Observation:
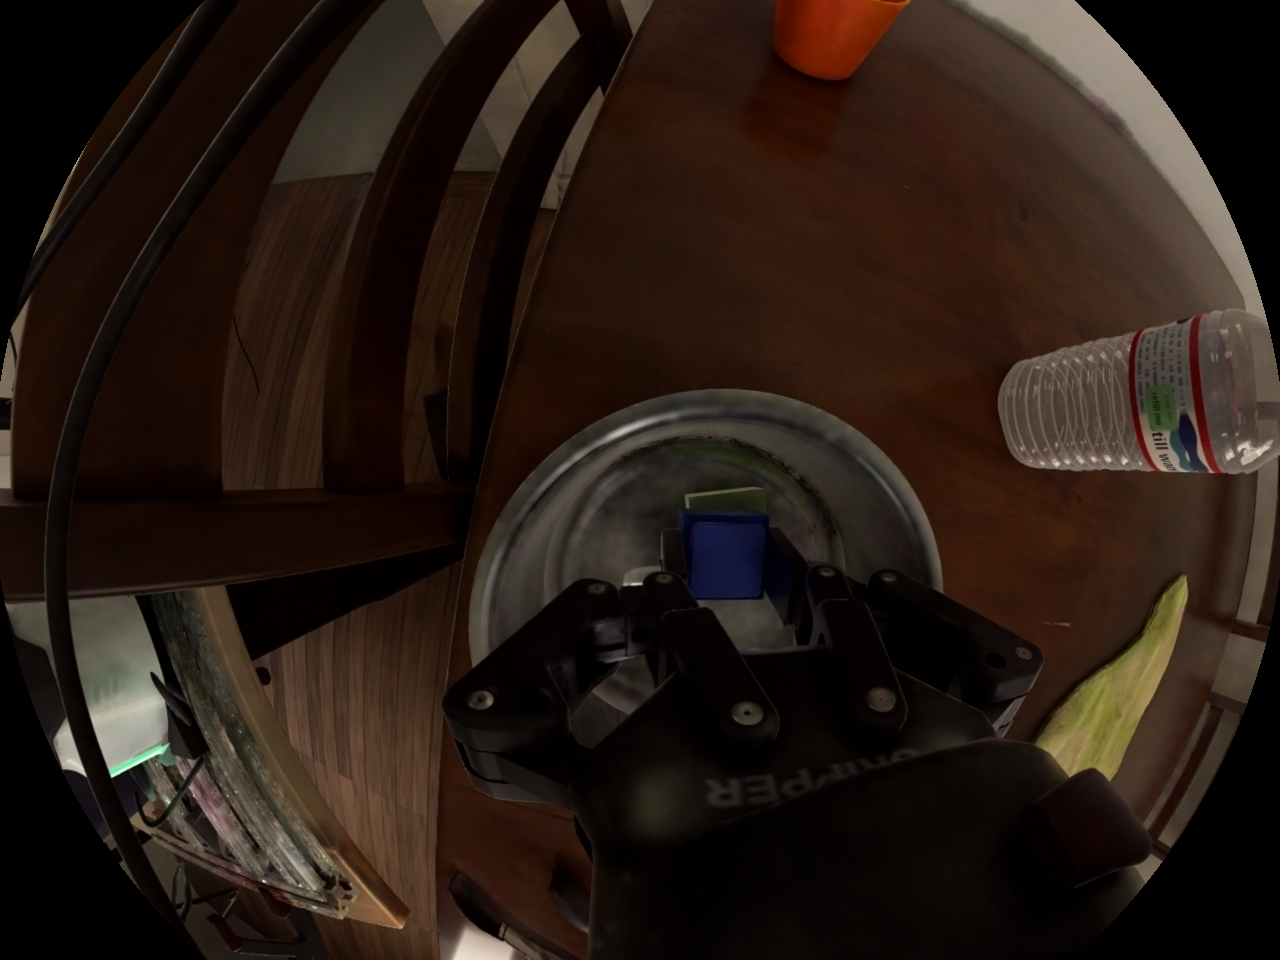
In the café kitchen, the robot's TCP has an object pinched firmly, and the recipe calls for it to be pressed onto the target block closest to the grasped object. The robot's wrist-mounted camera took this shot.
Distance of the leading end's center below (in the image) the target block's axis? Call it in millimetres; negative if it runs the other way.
6

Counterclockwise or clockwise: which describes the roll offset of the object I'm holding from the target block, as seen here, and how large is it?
Clockwise, 8°.

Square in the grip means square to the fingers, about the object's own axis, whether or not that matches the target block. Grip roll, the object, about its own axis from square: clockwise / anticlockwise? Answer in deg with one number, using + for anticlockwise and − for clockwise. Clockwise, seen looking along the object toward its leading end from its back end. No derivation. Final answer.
-1

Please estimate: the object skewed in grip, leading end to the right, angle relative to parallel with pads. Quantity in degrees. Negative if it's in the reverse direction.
-1
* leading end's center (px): (715, 548)
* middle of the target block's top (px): (730, 531)
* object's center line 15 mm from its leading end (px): (723, 556)
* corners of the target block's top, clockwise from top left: (688, 496), (765, 488), (770, 564), (695, 574)
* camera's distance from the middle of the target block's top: 18.2 cm
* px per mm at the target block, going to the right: 2.4
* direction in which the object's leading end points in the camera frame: [-0.02, -0.04, 1.00]
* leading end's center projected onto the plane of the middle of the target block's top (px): (715, 547)
